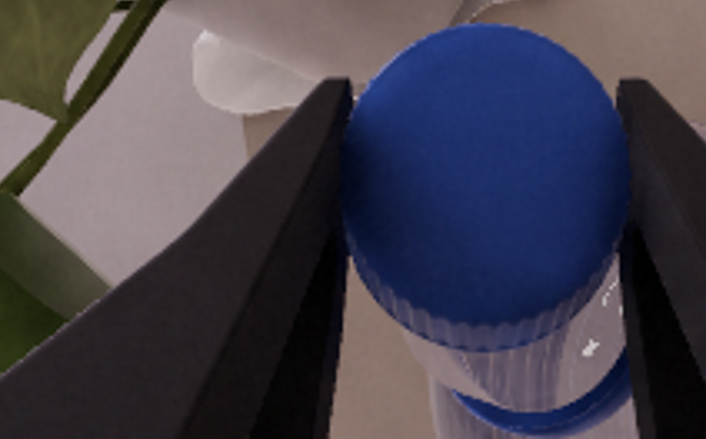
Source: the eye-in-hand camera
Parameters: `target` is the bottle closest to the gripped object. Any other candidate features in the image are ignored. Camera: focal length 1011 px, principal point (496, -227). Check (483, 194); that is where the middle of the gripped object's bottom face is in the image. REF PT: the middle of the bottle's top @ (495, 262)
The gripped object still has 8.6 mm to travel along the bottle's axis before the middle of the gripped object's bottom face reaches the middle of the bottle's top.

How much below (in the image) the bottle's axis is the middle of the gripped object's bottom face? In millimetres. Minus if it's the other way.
-5
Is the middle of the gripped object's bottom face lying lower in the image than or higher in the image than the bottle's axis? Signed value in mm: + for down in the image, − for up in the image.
-5
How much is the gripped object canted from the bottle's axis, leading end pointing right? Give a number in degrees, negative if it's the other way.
-26
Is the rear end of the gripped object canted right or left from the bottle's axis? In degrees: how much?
26 degrees right
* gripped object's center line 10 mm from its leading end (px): (485, 166)
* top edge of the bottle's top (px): (495, 144)
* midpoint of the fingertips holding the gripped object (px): (484, 121)
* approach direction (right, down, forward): [0.41, 0.58, 0.70]
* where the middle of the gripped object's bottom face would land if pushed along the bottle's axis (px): (515, 216)
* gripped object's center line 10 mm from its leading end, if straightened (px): (440, 165)
